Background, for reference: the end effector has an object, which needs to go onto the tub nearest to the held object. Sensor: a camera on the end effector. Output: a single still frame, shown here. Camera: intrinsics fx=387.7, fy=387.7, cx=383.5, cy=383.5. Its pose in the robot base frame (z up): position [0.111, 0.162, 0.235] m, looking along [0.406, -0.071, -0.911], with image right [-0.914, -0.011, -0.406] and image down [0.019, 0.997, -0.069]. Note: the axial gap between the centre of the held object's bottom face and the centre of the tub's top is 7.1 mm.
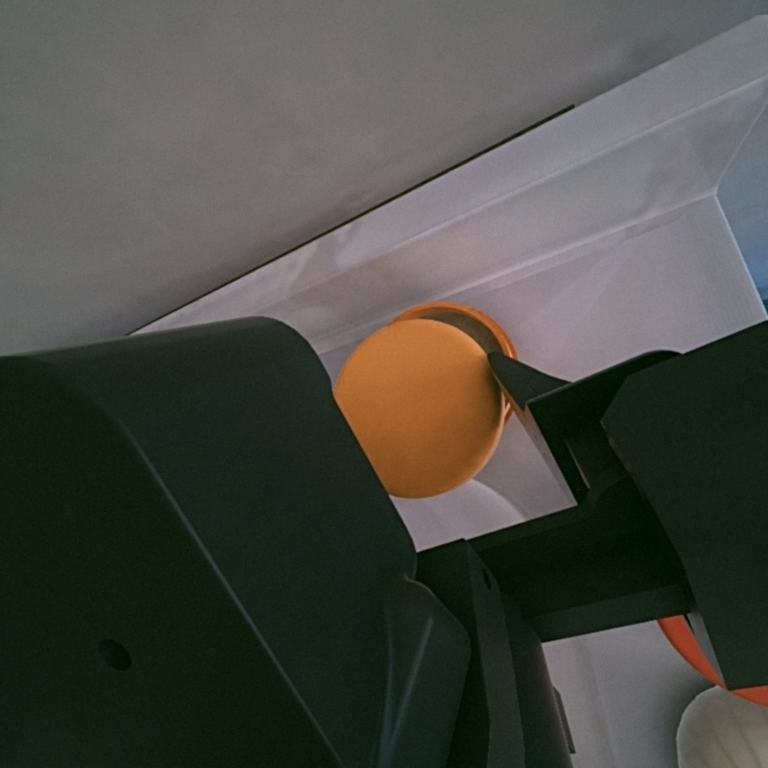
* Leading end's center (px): (416, 408)
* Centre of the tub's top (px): (433, 376)
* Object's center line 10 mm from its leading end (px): (407, 405)
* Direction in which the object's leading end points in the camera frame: [0.43, 0.19, 0.88]
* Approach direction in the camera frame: [0.41, 0.07, 0.91]
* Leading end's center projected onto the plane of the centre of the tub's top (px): (421, 408)

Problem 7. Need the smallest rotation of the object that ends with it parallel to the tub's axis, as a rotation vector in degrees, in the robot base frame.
[-7, -2, 0]

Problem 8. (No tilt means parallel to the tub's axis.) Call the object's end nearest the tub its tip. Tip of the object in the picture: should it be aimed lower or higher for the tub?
higher

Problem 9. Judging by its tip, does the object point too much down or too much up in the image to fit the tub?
down

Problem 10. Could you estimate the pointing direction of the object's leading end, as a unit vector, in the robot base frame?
[-0.03, 0.12, -0.99]

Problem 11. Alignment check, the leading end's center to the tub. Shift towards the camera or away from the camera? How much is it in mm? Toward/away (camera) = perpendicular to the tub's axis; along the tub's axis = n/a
Towards, 3 mm

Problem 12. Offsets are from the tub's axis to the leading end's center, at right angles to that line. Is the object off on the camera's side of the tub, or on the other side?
the other side

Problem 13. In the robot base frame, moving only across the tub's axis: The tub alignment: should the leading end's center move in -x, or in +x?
-x

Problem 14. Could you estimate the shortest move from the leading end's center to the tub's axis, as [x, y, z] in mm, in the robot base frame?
[-5.3, -14.0, 0.0]

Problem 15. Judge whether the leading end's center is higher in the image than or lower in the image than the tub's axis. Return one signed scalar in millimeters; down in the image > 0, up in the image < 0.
15

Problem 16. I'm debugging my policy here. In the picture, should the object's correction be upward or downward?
Upward

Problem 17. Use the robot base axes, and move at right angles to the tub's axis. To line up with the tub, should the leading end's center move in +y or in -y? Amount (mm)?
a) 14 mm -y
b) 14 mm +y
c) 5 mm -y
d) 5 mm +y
a

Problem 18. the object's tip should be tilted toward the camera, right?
no

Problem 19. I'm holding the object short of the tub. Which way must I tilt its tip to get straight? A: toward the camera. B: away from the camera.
B
